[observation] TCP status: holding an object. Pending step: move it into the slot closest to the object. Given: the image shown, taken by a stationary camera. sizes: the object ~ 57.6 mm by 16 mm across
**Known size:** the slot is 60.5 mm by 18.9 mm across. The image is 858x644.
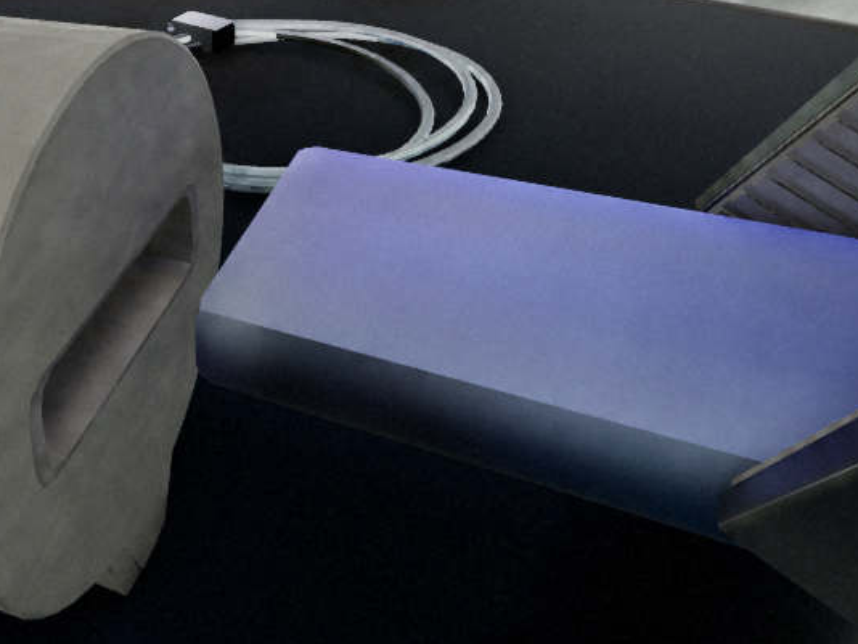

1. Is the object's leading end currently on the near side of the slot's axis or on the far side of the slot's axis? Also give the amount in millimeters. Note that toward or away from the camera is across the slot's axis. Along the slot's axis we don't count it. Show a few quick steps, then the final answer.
Leading end at (249, 246), slot at (129, 315)
Gap along the axis ≈ 17.2 mm
Pushed straight in, it lands at (158, 228)
Its miss has a component of 10.4 px to the far side
Scale that way ≈ 2.01 px/mm
Offset = 10.4 / 2.01 = 5.2 mm
Final answer: far side, 5.2 mm

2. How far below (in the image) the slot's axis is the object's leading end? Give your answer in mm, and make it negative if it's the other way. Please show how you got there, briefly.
Leading end at (249, 246), slot at (129, 315)
Gap along the axis ≈ 17.2 mm
Pushed straight in, it lands at (158, 228)
Its miss has a component of 92.2 px toward the top of the picture
Scale that way ≈ 5.59 px/mm
Offset = 92.2 / 5.59 = 16.5 mm
Final answer: -16.5

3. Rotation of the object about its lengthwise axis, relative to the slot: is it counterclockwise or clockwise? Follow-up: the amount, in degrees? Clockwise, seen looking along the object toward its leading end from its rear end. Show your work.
Across its leading end, its midline runs from (248, 278) to (249, 212)
Matched to the slot, that would run from (248, 278) to (249, 212)
So it's rolled about 0°
Final answer: 0 degrees

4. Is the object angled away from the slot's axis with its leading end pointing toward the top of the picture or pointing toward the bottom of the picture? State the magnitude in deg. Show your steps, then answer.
Leading end at (249, 246)
50 mm back along its center line: (569, 320)
If it were straight, that would be at (570, 311)
The difference has a component of 8.9 px toward the bottom of the picture
At about 6.69 px/mm, that's 8.9 / 6.69 = 1.3 mm
Its rear end leans asin(1.3 / 50) = 1° that way, so its leading end points toward the top of the picture
Final answer: up, 1 degree

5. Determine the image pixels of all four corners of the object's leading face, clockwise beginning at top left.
(297, 142), (294, 202), (188, 377), (186, 305)

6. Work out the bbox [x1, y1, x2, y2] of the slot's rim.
[37, 186, 193, 480]
